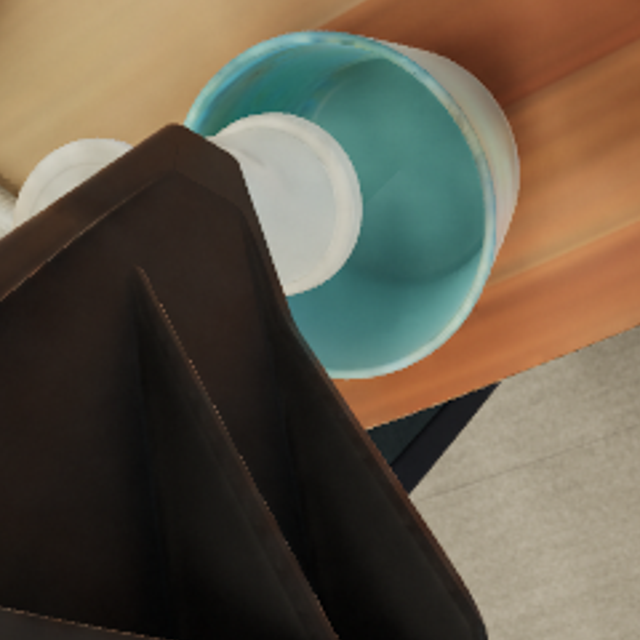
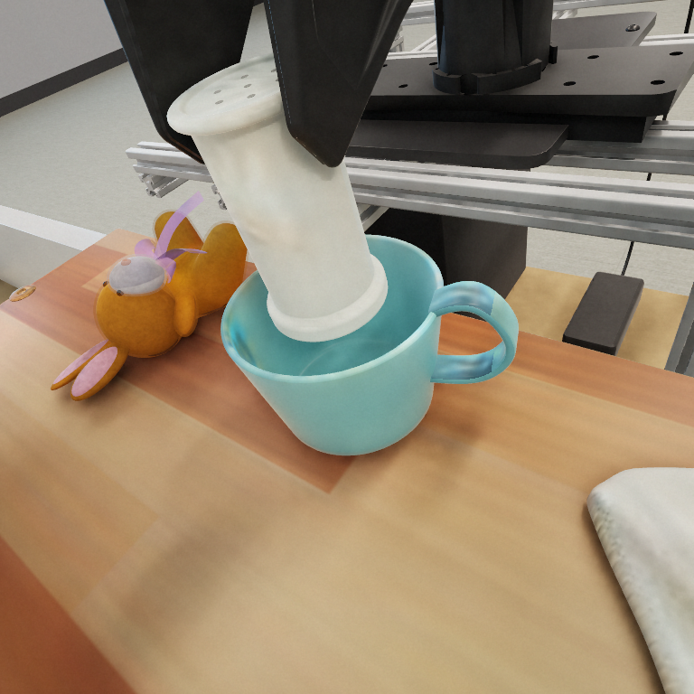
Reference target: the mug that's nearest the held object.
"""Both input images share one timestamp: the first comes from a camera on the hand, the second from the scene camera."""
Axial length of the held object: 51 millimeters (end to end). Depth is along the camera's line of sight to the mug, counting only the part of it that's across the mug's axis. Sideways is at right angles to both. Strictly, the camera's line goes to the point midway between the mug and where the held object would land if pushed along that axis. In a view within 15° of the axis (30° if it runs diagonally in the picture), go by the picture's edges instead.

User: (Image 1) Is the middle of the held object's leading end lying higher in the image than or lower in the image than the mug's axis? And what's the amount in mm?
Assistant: Higher, 4.1 mm
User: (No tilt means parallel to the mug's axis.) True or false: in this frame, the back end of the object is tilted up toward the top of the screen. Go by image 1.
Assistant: True
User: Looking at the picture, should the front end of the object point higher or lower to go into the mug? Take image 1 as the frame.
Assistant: higher
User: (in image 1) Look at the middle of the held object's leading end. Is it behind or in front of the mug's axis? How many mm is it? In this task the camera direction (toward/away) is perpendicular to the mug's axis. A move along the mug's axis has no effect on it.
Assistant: Behind, 4.5 mm
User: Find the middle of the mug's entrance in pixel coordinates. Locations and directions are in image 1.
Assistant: (322, 210)
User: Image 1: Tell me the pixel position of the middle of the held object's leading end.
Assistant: (281, 202)
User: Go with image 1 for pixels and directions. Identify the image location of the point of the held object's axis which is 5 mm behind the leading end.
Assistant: (267, 206)
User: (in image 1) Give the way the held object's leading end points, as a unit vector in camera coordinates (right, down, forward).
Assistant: [0.54, -0.13, 0.83]
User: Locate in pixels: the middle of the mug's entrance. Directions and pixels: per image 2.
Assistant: (328, 295)
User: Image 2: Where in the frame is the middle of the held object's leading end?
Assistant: (329, 299)
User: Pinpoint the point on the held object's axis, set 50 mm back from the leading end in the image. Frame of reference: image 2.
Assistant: (248, 87)
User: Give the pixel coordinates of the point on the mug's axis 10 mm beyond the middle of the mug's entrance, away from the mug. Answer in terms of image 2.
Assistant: (318, 263)
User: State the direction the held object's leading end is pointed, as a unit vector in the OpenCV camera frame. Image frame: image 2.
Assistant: [0.26, 0.67, 0.70]
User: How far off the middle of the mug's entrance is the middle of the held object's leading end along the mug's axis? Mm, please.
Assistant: 3.2 mm
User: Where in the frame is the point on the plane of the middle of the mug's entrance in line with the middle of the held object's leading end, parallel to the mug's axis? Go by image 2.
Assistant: (332, 309)
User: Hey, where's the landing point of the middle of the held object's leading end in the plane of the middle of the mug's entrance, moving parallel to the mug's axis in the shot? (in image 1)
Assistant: (289, 198)
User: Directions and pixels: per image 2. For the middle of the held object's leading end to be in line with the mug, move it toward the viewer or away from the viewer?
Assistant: Away
